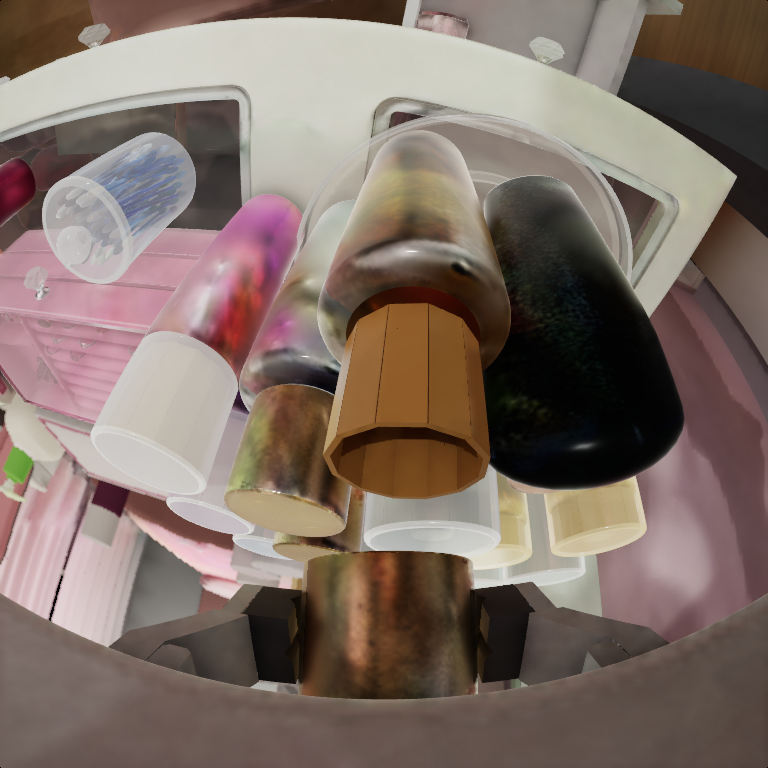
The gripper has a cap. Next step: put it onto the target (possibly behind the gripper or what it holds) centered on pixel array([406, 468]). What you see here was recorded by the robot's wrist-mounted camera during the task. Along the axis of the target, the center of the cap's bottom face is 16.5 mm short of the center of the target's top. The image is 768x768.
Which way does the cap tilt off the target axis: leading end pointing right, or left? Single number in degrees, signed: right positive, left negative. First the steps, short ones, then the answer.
Leading end at [388, 568]
30 mm back along its center line: [388, 690]
If it were straight, that would be at [378, 690]
The difference has a component of 10.1 px right
At about 4.57 px/mm, that's 10.1 / 4.57 = 2.2 mm
Its back end leans asin(2.2 / 30) = 4° that way, so its leading end points left
Answer: -4

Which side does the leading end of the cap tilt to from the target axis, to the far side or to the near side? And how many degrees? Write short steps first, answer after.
If it were straight, the cap would be seen about 79° from end-on
It's seen about 80° from end-on
Its back end leans 80 - 79 = 1° to the far side, so its leading end points to the near side
Answer: 1 degree to the near side

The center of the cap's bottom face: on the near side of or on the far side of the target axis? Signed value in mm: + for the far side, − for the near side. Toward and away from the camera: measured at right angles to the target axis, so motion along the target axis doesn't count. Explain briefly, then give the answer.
Leading end at [388, 568], target at [406, 468]
Gap along the axis ≈ 16.5 mm
Pushed straight on, it lands at [393, 506]
Its miss has a component of 37.7 px to the far side
Scale that way ≈ 1.72 px/mm
Offset = 37.7 / 1.72 = 21.9 mm
Answer: 21.9

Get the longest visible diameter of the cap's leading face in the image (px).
169

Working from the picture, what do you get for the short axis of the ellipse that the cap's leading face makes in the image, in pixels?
30

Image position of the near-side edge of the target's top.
[410, 421]

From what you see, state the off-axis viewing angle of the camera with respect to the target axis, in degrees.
63

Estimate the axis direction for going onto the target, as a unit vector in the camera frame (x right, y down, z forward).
[0.07, -0.77, 0.64]

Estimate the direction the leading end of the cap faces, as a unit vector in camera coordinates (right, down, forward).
[0.00, -0.78, 0.62]

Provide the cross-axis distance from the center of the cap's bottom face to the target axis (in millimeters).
22.0
